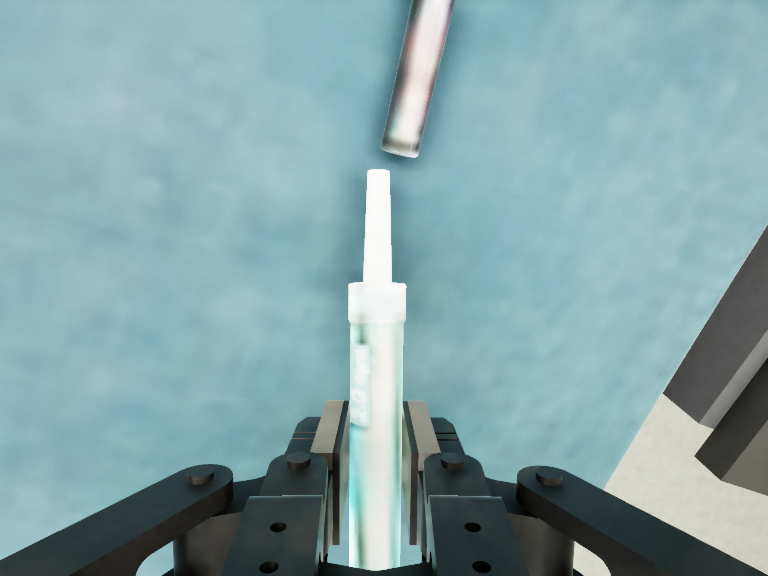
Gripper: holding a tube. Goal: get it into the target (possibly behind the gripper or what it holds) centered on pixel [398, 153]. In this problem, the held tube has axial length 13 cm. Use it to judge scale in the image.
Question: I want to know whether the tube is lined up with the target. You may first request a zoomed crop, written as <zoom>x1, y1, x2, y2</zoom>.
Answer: <zoom>310, 120, 460, 270</zoom>
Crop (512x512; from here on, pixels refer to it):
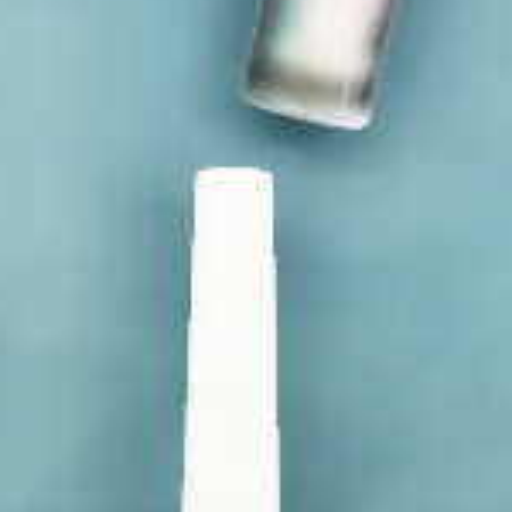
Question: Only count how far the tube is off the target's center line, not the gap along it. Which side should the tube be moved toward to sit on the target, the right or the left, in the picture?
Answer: right
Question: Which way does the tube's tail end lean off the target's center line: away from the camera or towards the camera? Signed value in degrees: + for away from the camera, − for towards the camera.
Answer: -16
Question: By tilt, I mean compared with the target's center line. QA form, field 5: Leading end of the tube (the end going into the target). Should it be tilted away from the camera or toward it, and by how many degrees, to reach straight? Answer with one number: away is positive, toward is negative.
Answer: -16°
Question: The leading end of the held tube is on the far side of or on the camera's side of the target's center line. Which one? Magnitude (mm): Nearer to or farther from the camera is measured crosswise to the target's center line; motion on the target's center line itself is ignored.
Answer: Unclear from this view: somewhere between 19.0 mm to the camera's side and 6.0 mm to the camera's side. I'd look again from closer, or from another side.
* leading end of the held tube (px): (234, 173)
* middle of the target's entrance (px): (303, 113)
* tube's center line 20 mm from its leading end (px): (231, 425)
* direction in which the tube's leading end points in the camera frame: [0.01, -1.00, -0.07]
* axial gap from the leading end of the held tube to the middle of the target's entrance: 5.0 mm
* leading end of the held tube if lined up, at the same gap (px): (289, 173)
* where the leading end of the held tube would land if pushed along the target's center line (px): (248, 111)
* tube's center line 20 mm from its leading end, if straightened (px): (182, 411)
